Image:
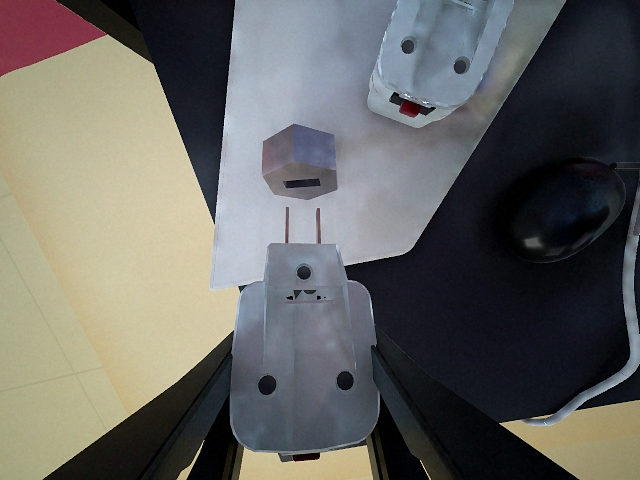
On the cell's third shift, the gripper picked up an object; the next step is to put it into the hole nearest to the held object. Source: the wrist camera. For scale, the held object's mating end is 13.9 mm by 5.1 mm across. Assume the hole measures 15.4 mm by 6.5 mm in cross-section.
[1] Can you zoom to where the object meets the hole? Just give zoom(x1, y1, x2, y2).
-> zoom(160, 90, 380, 310)
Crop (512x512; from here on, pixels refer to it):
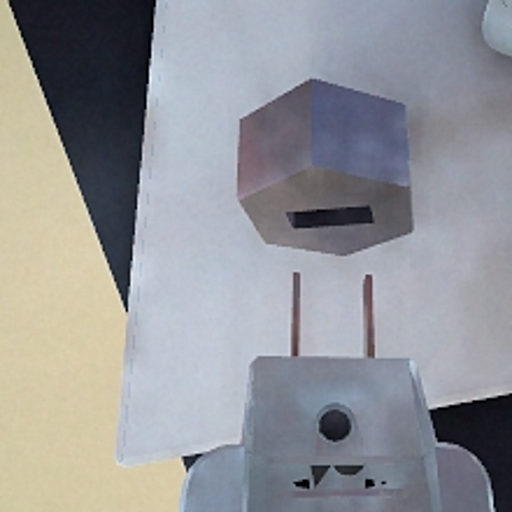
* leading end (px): [332, 278]
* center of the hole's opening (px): [330, 217]
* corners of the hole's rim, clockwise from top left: [284, 212], [370, 205], [374, 223], [293, 229]
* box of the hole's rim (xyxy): [284, 205, 374, 229]
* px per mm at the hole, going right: 5.5
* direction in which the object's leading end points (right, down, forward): [-0.02, -0.95, 0.30]
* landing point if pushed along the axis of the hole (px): [331, 219]
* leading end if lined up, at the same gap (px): [331, 277]
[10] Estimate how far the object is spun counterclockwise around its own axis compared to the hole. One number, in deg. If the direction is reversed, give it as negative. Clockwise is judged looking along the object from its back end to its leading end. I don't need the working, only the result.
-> -13
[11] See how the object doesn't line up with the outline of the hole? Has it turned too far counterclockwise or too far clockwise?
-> clockwise
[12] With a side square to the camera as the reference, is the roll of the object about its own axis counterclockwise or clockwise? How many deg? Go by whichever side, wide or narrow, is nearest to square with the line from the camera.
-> clockwise, 4°
